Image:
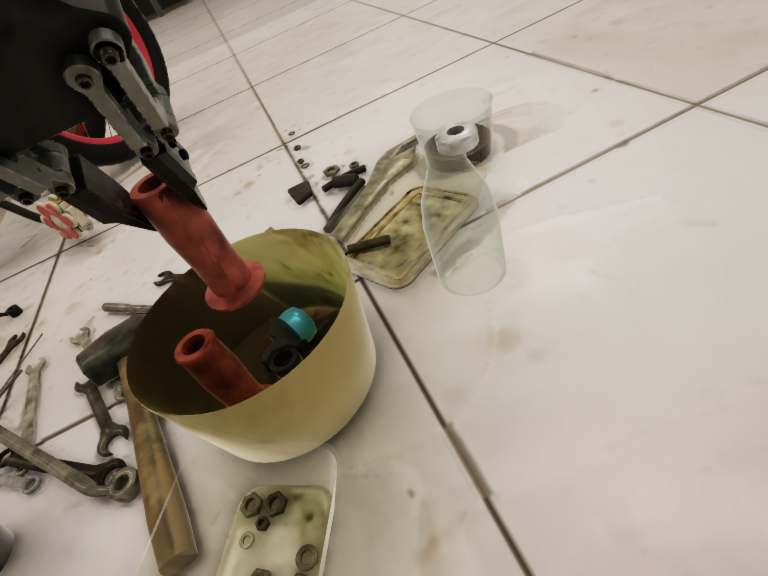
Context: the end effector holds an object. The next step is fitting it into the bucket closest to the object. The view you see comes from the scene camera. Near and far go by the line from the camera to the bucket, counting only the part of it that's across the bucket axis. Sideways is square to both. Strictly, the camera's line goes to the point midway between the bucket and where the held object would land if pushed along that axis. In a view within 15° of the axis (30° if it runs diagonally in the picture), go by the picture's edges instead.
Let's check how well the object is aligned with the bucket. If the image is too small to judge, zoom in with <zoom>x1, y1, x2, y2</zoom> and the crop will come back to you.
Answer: <zoom>70, 90, 510, 530</zoom>
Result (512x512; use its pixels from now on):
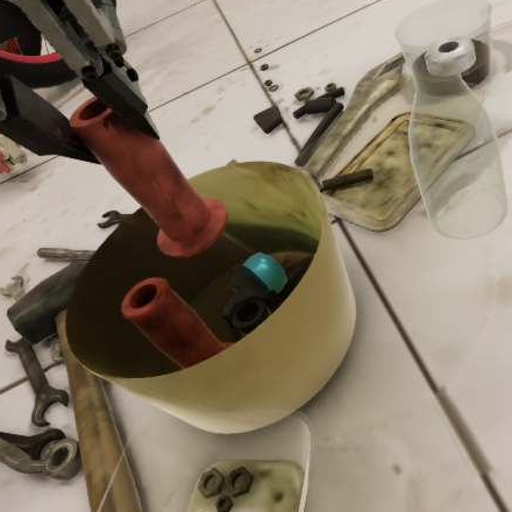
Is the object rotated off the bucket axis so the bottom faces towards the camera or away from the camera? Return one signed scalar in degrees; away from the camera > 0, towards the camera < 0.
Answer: 3.5
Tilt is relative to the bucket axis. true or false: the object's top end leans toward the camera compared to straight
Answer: true
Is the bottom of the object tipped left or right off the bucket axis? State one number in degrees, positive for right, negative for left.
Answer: 1.5
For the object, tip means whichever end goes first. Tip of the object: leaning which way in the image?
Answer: Right
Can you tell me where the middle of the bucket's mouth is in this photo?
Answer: (194, 252)
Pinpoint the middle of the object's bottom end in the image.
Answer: (194, 228)
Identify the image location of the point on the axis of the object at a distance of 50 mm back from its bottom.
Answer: (142, 165)
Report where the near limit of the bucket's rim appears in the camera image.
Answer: (253, 329)
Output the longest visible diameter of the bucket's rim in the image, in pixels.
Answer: 291 px
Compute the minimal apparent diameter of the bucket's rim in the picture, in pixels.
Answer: 163 px
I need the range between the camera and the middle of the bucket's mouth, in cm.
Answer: 31.9 cm
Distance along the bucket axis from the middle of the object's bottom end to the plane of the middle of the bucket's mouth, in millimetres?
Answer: 14 mm
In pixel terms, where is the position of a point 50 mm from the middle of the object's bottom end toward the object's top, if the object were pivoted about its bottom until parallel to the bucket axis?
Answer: (143, 162)
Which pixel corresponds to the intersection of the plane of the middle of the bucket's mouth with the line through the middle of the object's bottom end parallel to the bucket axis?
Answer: (206, 244)
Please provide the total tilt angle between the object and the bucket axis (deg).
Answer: 3.8°
